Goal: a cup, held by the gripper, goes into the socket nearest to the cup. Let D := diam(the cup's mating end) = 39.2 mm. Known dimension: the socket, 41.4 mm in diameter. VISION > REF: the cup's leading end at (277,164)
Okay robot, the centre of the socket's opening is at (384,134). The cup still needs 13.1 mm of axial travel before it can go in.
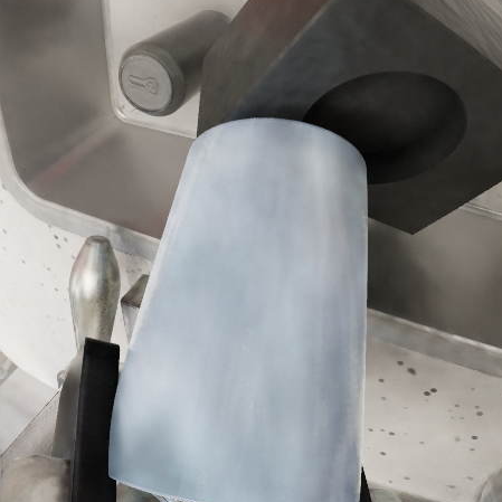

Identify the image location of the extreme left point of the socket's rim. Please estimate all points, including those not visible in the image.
(299,144)
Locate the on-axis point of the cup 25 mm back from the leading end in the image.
(264,278)
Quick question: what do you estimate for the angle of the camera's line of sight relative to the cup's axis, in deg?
62°
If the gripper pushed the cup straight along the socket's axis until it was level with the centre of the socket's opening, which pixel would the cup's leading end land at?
(276,118)
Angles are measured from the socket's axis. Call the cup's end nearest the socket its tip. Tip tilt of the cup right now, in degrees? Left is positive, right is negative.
-8°
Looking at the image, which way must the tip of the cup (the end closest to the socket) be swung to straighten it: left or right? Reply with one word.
left
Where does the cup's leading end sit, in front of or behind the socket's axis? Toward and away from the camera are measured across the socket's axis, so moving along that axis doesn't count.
in front
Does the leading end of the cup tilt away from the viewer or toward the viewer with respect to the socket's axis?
toward
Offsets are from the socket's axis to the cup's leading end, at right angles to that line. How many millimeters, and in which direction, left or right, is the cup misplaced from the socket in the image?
24.6 mm, left
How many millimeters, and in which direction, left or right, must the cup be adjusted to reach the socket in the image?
24.6 mm, right
